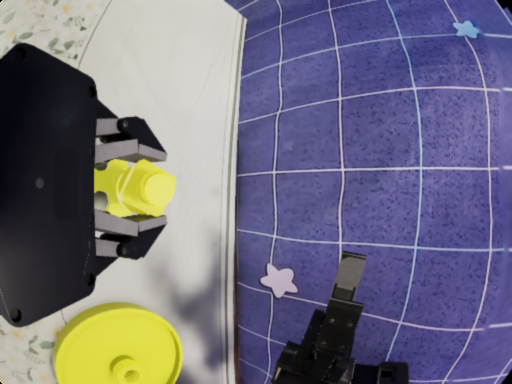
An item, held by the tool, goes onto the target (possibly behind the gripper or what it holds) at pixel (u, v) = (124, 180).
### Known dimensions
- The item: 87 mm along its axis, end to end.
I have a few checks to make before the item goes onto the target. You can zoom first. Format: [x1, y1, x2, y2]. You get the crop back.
[80, 120, 200, 240]
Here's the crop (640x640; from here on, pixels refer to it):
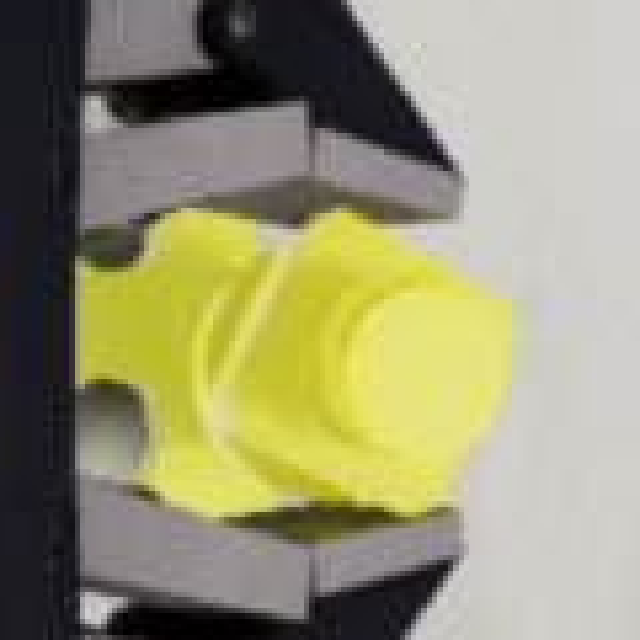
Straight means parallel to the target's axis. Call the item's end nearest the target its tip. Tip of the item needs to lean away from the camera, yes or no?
No
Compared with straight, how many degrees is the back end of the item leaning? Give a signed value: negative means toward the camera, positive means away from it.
-15°
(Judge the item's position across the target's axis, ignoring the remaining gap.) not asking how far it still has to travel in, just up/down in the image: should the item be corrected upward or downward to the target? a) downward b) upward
b
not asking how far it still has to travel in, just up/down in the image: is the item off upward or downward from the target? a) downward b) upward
a
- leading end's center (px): (301, 369)
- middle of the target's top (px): (239, 321)
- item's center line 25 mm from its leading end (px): (324, 368)
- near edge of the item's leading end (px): (192, 382)
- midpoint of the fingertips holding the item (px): (381, 366)
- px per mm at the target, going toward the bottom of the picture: 5.0
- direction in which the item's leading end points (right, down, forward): [-0.64, 0.00, 0.77]
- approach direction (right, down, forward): [-0.82, 0.01, 0.57]
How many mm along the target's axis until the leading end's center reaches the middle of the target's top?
Can't tell exactly at this size: roughly 20 to 46 mm. A closer look would settle it.
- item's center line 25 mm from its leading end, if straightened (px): (361, 366)
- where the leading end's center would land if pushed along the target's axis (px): (240, 373)
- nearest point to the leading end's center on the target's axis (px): (299, 312)
